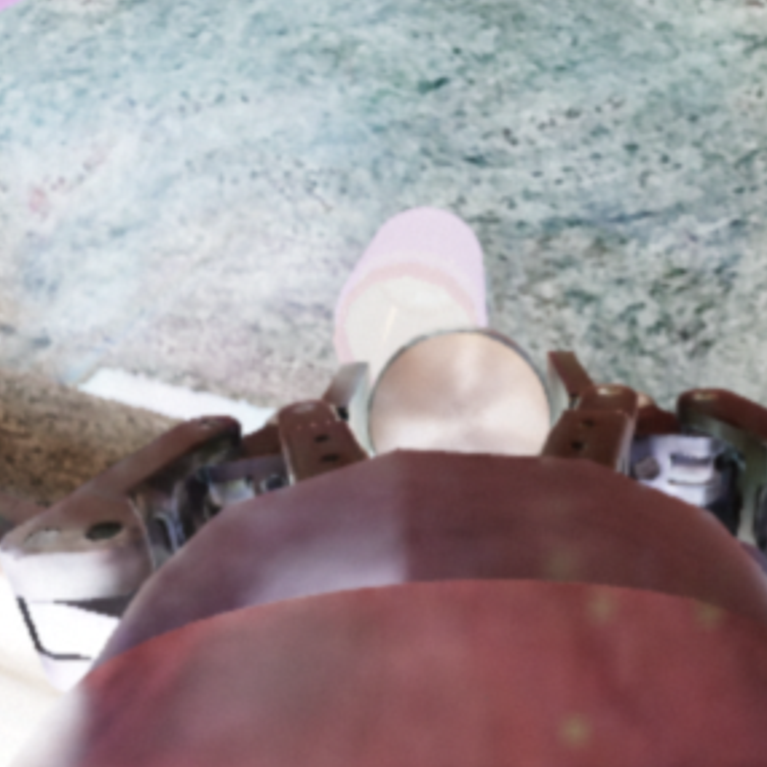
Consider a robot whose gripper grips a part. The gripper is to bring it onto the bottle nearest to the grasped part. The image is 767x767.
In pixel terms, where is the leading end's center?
(460, 411)

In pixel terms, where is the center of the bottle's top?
(405, 342)

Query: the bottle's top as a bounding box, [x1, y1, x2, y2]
[334, 272, 478, 408]

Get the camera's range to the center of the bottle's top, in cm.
18.8 cm

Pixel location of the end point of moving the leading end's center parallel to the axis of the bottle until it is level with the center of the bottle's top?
(461, 391)

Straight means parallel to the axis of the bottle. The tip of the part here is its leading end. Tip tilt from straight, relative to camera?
14° away from the camera.

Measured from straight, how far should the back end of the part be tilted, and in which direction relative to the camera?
14°, away from the camera

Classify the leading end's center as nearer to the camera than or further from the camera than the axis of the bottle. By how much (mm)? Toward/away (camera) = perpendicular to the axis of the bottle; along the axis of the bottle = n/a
Further, 12 mm

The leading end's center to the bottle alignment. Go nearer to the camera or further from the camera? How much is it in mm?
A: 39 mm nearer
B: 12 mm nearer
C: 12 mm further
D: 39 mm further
B
